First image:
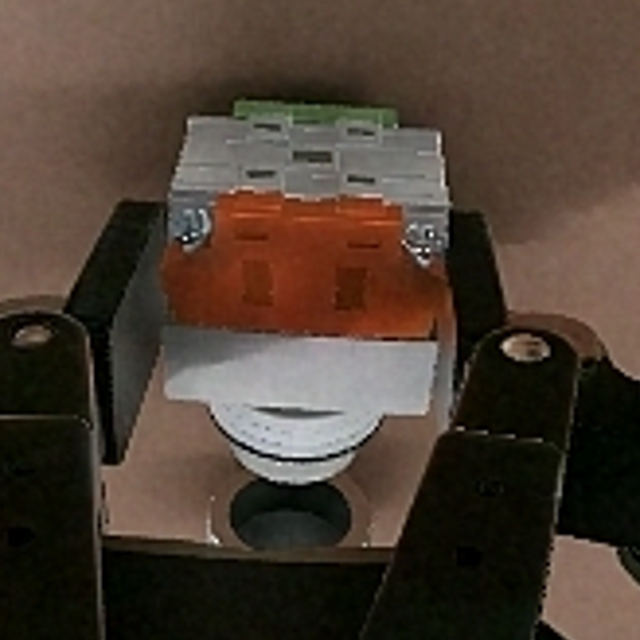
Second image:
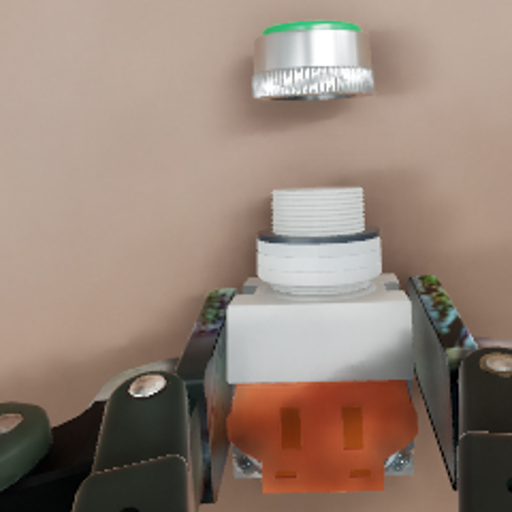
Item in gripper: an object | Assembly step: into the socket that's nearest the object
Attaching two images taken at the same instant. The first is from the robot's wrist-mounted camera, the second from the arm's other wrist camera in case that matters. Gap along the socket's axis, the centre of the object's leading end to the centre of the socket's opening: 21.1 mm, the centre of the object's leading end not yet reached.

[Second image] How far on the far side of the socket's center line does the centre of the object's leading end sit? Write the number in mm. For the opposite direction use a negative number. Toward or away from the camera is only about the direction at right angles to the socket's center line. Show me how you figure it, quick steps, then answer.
The second image: leading end at (317, 188), socket at (314, 97)
The first image: leading end at (294, 436), socket at (290, 514)
Let g be the gap along the axis, d the offset away from the second image's camera, and s the offset to the right in the second image
s ≈ -0.1 mm
In the second image it looks 21.0 mm out along the axis: 1.0 g + 0.05 d = 21.0
In the first image it looks 12.9 mm out along the axis: 0.68 g + 0.74 d + 0.03 s = 12.9
Solving: g = 21.1 mm, d = -2.0 mm
Final answer: -2.0
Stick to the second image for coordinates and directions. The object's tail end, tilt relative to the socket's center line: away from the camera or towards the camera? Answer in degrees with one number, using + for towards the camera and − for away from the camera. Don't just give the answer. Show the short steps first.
Leading end at (317, 188)
50 mm back along its center line: (323, 429)
If it were straight, that would be at (327, 420)
The difference has a component of 9.3 px towards the camera
At about 2.48 px/mm, that's 9.3 / 2.48 = 3.8 mm
Its tail end leans asin(3.8 / 50) = 4° that way, so its leading end points away from the camera
Final answer: 4
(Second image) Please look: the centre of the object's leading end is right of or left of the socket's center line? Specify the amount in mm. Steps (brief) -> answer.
Leading end at (317, 188), socket at (314, 97)
Gap along the axis ≈ 21.1 mm
Pushed straight in, it lands at (313, 97)
Its miss has a component of 0.3 px left
Scale that way ≈ 4.25 px/mm
Offset = 0.3 / 4.25 = 0.1 mm
Final answer: Left, 0.1 mm
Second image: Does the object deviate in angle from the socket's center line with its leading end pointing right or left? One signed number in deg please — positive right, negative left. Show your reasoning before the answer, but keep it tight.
Leading end at (317, 188)
50 mm back along its center line: (323, 429)
If it were straight, that would be at (327, 420)
The difference has a component of 3.4 px left
At about 4.62 px/mm, that's 3.4 / 4.62 = 0.7 mm
Its tail end leans asin(0.7 / 50) = 1° that way, so its leading end points right
Final answer: 1
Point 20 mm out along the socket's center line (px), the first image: (294, 433)
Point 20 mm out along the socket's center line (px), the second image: (317, 183)
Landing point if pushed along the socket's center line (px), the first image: (290, 521)
